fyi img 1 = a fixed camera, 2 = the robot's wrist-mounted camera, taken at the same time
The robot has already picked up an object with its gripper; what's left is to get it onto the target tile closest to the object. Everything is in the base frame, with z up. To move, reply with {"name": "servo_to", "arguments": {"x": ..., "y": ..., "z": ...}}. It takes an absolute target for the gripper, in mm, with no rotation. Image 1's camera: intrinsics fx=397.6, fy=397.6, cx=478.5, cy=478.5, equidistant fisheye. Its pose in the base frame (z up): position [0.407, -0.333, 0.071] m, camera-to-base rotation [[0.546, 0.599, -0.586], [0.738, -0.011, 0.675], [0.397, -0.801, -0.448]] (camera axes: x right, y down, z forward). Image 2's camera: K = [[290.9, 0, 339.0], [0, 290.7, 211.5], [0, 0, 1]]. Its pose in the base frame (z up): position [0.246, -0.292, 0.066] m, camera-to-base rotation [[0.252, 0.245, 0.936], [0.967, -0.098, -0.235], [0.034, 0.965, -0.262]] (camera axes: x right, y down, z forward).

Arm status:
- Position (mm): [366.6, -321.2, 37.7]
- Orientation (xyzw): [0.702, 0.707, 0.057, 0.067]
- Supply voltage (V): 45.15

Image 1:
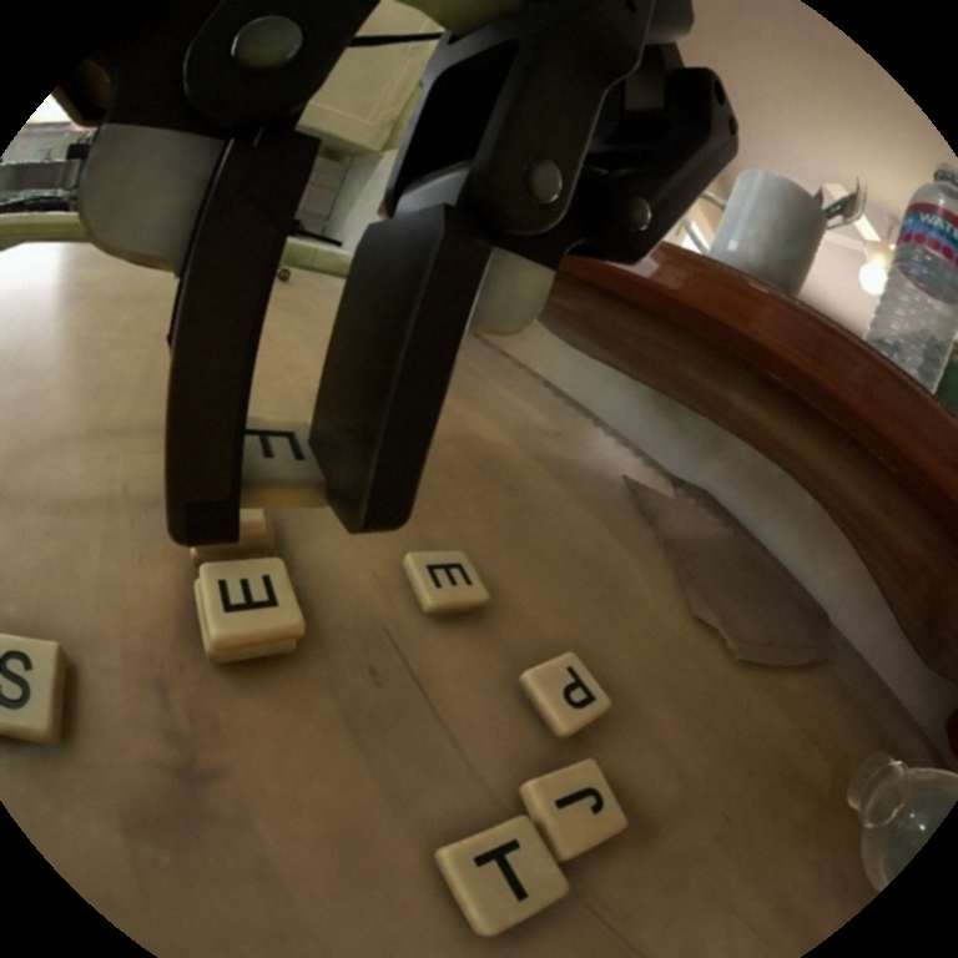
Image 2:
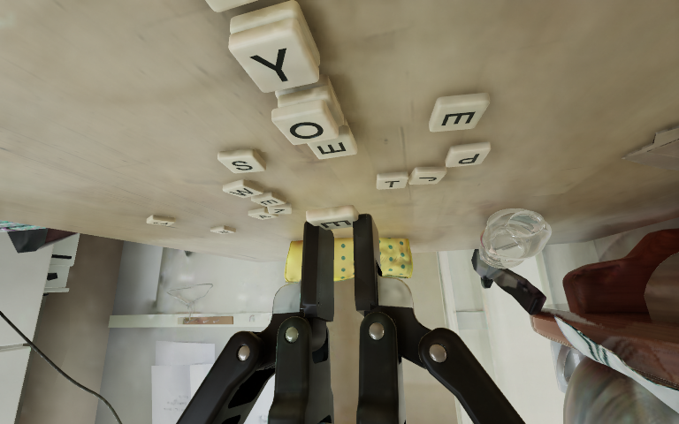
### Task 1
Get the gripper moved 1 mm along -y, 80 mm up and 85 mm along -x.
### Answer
{"name": "servo_to", "arguments": {"x": 281.6, "y": -322.2, "z": 117.7}}

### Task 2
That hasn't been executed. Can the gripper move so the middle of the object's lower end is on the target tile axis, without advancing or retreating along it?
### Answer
{"name": "servo_to", "arguments": {"x": 366.8, "y": -321.5, "z": 37.7}}
